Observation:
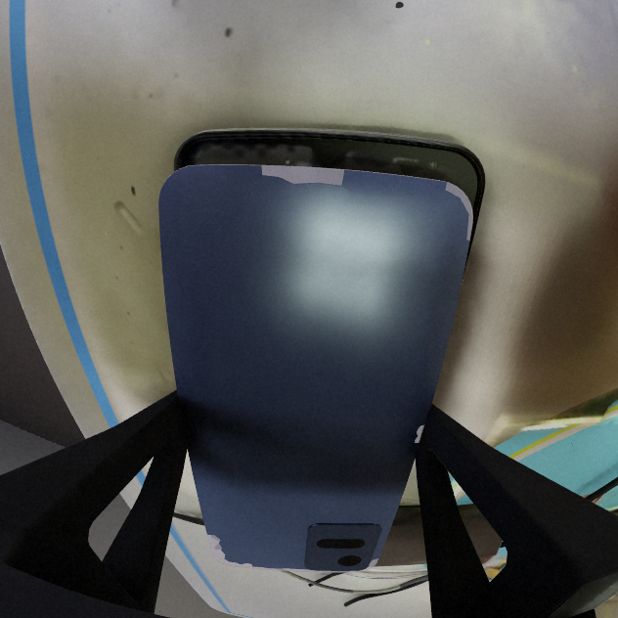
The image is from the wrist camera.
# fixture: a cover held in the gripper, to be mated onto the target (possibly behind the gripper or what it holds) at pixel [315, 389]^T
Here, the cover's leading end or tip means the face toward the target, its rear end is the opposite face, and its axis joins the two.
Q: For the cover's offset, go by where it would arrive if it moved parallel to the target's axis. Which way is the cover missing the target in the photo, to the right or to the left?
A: It's missing it to the left.
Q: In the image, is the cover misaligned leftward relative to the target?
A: Yes
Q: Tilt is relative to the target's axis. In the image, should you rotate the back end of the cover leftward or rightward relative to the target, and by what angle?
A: Leftward, 6.6°
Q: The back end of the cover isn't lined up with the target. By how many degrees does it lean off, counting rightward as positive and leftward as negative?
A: +6.6°
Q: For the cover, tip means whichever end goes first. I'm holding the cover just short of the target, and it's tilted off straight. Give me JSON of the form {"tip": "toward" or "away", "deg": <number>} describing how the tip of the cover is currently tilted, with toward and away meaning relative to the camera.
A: {"tip": "away", "deg": 11.6}
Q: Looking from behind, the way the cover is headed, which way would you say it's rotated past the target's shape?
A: Clockwise.
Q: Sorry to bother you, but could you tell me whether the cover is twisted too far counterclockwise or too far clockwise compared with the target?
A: Clockwise
